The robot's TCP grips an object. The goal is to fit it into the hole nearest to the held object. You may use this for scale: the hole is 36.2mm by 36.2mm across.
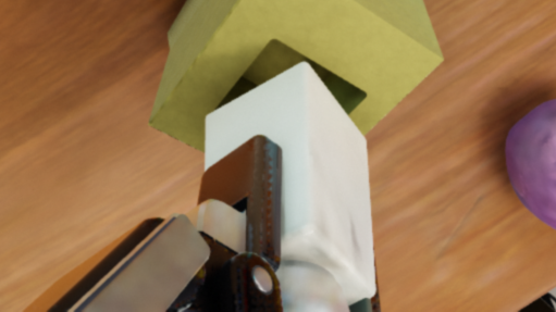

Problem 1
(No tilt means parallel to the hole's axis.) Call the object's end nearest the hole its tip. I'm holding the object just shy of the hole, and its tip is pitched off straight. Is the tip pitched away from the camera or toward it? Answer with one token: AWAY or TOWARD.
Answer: AWAY

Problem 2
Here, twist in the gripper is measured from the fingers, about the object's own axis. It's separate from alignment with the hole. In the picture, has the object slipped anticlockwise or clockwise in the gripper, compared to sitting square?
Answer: clockwise

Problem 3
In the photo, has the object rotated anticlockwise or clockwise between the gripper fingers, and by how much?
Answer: It has rotated 8.9° clockwise between the fingers.

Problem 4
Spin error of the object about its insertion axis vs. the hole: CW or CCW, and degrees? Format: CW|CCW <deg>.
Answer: CW 21.7

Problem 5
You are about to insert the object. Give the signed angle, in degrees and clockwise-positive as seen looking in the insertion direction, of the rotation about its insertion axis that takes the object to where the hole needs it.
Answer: -21.7°

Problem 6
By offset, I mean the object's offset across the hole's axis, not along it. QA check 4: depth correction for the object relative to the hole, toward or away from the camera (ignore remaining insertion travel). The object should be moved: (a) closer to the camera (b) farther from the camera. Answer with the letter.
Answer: b
